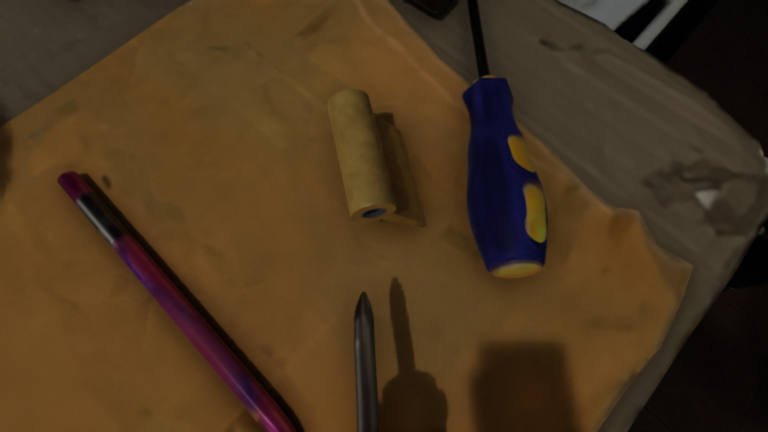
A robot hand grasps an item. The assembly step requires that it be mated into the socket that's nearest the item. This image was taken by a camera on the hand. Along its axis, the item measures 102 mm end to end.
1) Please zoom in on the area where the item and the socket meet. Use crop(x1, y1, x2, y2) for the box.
crop(230, 120, 480, 370)
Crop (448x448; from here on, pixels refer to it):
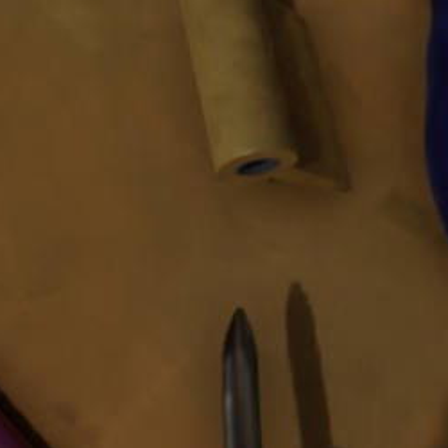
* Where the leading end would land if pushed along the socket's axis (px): (210, 167)
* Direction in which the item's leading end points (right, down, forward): [-0.04, -0.86, 0.51]
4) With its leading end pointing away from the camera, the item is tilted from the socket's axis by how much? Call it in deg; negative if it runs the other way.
11
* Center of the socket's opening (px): (257, 167)
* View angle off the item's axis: 70°
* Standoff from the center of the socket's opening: 26 mm
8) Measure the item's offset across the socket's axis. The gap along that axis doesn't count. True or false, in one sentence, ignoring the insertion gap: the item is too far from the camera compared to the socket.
False, it is not too far from the camera.
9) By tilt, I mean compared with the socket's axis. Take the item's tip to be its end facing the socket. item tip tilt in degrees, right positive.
10
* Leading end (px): (239, 308)
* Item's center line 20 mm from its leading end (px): (241, 432)
